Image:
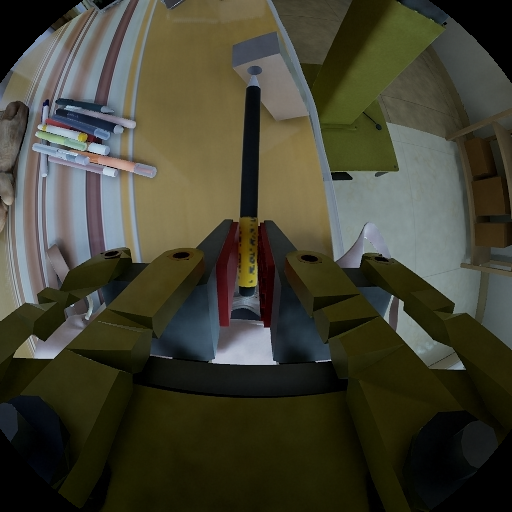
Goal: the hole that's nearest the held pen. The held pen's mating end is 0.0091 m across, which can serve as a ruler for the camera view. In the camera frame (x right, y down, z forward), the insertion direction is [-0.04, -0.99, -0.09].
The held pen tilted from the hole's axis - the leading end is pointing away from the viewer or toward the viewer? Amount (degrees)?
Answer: 0°
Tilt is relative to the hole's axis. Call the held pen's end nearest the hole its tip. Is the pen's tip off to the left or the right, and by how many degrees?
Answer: The right, 4°
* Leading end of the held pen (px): [254, 75]
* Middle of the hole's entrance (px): [254, 70]
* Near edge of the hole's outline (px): [254, 65]
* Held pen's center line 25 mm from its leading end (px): [252, 103]
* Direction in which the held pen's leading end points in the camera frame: [0.03, -1.00, -0.09]
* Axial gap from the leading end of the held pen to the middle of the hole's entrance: 7.8 mm
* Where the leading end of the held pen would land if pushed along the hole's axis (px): [253, 67]
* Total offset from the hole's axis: 3.3 mm
